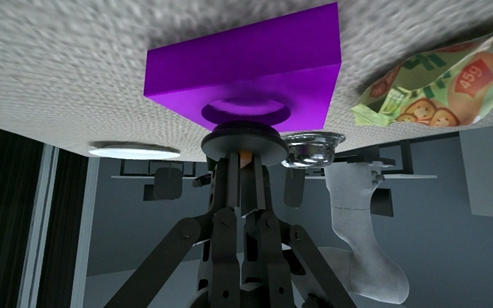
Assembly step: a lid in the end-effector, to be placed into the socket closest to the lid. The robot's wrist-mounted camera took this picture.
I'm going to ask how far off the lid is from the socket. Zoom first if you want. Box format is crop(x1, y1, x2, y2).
crop(170, 60, 340, 230)
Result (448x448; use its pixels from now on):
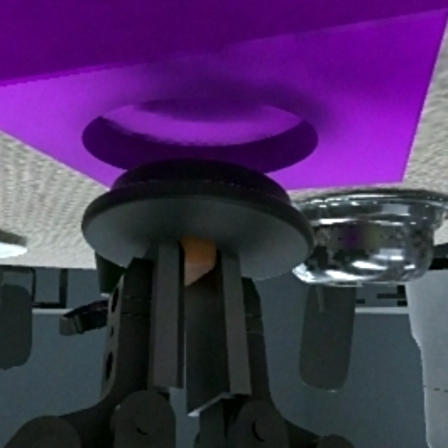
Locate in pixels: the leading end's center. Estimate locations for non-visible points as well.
(200, 205)
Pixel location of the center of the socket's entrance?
(199, 148)
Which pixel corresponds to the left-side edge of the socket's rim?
(84, 147)
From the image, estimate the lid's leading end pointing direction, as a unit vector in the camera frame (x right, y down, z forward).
[0.07, -0.93, 0.36]
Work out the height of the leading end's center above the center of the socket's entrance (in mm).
15.5 mm
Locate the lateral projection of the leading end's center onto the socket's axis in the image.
(199, 204)
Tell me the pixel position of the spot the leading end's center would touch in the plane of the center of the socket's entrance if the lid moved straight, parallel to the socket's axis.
(200, 149)
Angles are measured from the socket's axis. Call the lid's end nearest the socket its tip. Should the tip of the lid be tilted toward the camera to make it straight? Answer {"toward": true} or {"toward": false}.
{"toward": true}
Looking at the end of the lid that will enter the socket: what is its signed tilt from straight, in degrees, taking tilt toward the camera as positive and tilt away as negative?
-13°
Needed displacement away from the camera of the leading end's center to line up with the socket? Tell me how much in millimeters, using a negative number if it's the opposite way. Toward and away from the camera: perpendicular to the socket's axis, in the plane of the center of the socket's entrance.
-0.8
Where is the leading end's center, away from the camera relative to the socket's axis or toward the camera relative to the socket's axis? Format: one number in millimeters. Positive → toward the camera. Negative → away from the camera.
-0.8
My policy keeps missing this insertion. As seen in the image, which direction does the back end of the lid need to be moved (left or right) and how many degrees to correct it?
Right, 4 degrees
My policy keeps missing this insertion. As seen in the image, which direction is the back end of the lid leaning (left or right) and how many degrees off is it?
Left, 4 degrees
